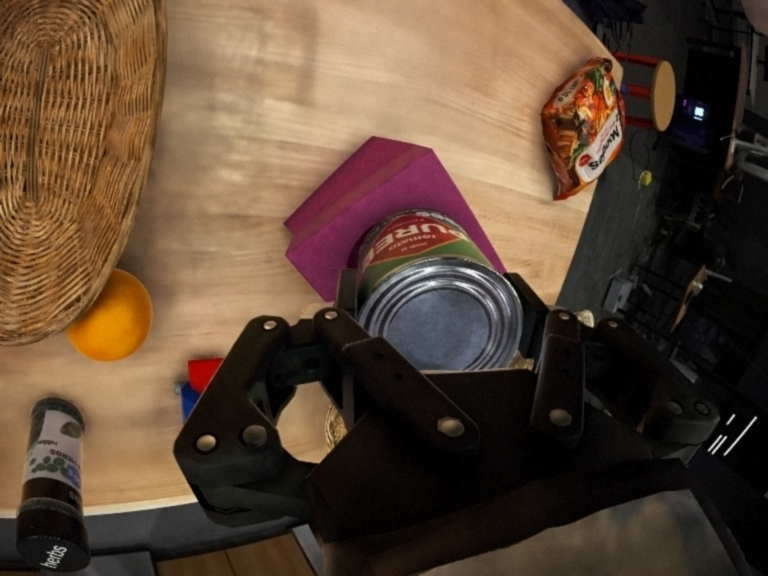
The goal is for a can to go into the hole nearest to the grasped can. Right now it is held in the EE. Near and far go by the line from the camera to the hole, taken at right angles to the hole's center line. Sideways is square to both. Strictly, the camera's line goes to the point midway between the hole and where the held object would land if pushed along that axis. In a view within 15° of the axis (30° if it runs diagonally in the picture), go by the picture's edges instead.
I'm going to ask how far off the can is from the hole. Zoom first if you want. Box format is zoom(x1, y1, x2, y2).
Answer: zoom(280, 130, 510, 360)
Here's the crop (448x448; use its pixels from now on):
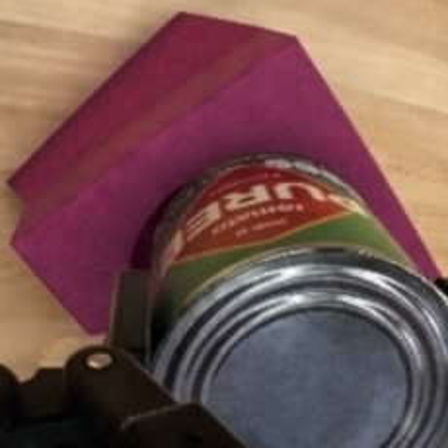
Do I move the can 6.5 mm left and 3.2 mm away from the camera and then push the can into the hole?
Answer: Not yet. Tilt the can's tail end 3.3 degrees right, pivoting on its leading end. Then make that move, and slide it straight in.
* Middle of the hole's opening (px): (248, 280)
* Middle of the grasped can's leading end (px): (266, 264)
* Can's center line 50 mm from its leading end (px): (293, 347)
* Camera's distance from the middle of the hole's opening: 21.3 cm
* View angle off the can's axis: 23.0 degrees
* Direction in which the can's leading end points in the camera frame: [-0.05, -0.42, 0.91]
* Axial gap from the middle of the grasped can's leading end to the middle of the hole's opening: 2.7 mm
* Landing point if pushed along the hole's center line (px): (264, 261)
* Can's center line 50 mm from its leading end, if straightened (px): (307, 345)
